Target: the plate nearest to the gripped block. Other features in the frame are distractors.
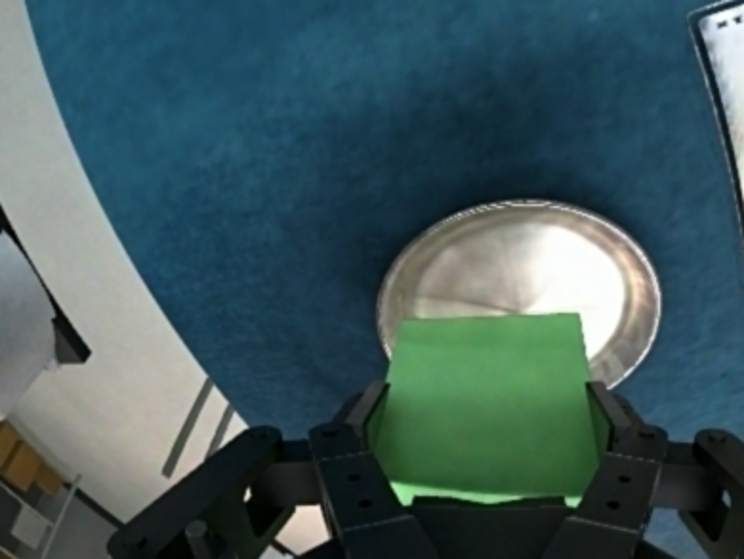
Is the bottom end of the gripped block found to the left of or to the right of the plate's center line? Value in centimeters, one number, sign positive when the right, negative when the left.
-1.48
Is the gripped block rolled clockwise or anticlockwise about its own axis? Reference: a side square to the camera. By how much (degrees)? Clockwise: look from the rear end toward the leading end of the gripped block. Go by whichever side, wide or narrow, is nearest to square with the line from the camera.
1.1° clockwise
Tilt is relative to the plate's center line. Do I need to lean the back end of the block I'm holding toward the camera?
No.
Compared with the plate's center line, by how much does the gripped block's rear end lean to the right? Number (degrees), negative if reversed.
+1.0
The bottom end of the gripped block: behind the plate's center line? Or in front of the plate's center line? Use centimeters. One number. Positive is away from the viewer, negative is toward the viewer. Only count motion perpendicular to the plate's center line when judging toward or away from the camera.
-0.42
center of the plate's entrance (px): [520, 331]
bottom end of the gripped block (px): [490, 369]
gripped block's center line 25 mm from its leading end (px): [492, 414]
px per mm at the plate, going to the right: 2.1
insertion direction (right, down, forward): [0.03, -0.59, 0.81]
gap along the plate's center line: 2.68 cm
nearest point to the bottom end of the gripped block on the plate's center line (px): [524, 373]
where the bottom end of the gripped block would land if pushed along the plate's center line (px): [489, 327]
